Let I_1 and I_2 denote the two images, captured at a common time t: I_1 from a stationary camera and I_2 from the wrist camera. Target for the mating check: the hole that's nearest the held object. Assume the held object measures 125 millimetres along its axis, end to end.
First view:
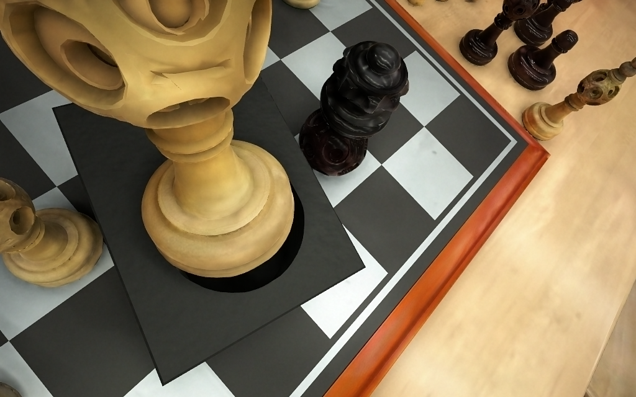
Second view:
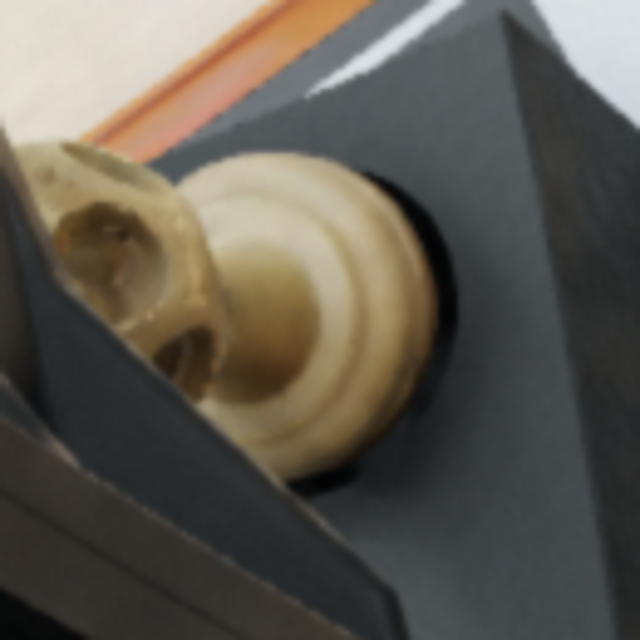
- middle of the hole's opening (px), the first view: (236, 219)
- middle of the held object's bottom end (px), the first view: (226, 211)
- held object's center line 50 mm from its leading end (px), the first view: (160, 23)
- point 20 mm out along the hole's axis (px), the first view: (238, 196)
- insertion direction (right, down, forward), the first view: [-0.25, 0.32, 0.91]
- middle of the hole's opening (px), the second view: (296, 333)
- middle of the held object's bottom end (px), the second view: (284, 318)
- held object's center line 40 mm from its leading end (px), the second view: (112, 313)
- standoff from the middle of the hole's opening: 7.6 mm
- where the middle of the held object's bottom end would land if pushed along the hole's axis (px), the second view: (317, 336)
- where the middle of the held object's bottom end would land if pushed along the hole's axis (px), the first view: (226, 219)

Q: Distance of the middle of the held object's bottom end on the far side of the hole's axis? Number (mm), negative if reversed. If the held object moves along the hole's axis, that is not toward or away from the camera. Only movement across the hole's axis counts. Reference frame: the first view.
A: 0.0

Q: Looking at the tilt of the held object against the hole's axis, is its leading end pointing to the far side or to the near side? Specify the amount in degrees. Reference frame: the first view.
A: near side, 14°

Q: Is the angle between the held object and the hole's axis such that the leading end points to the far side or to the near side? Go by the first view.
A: near side

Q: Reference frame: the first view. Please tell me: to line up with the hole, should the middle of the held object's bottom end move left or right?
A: right

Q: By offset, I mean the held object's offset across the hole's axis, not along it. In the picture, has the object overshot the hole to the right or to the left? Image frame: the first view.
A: It has overshot to the left.
